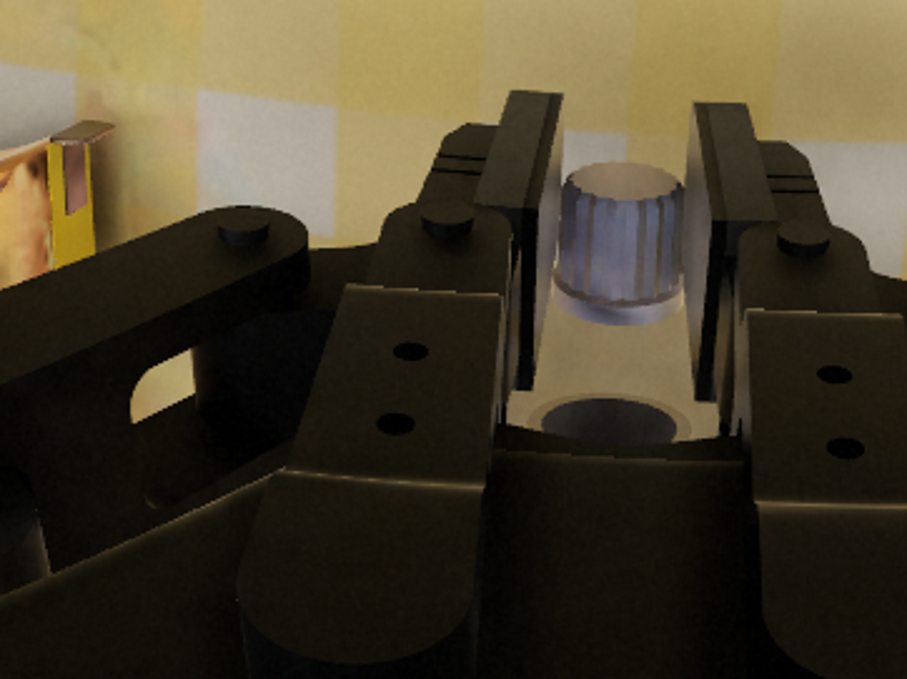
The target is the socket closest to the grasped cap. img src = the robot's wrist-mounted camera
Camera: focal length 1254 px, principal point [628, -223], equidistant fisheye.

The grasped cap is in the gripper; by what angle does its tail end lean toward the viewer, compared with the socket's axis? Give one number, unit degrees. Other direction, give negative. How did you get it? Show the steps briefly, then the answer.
If it were straight, the grasped cap would be seen about 70° from end-on
It's seen about 63° from end-on
Its tail end leans 70 - 63 = 7° toward the viewer, so its leading end points away from the viewer
Final answer: 7
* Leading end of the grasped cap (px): [617, 295]
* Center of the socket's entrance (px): [609, 425]
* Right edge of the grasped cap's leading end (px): [684, 298]
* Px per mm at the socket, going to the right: 7.6
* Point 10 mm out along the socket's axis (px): [612, 359]
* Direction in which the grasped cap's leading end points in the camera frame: [-0.05, 1.00, 0.05]
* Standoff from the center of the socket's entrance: 19.4 mm
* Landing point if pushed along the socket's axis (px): [611, 427]
